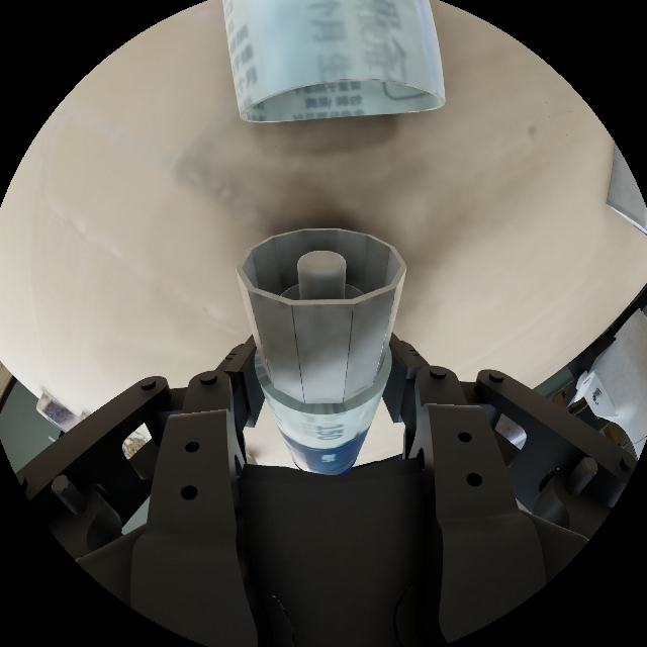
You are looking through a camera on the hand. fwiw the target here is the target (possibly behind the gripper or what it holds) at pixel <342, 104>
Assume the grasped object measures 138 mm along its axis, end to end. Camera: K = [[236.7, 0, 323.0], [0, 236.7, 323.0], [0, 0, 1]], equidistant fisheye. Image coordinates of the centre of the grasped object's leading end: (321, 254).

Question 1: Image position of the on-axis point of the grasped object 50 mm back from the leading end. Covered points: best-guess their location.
(323, 377)

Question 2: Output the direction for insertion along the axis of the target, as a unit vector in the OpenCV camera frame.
[-0.12, -0.74, -0.66]

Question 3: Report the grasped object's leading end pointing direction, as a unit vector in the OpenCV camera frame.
[-0.01, -0.74, -0.67]

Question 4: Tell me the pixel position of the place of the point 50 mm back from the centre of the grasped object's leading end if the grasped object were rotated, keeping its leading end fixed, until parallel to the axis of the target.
(337, 377)

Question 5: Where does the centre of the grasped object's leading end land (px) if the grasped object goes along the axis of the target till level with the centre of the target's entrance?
(299, 101)

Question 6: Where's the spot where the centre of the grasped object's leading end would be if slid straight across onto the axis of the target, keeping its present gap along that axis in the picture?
(354, 237)

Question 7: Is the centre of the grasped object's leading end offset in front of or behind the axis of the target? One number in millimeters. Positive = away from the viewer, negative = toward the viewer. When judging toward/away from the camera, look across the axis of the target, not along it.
-9.7

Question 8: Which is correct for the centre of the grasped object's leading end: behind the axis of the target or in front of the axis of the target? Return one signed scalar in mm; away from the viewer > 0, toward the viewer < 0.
-9.7
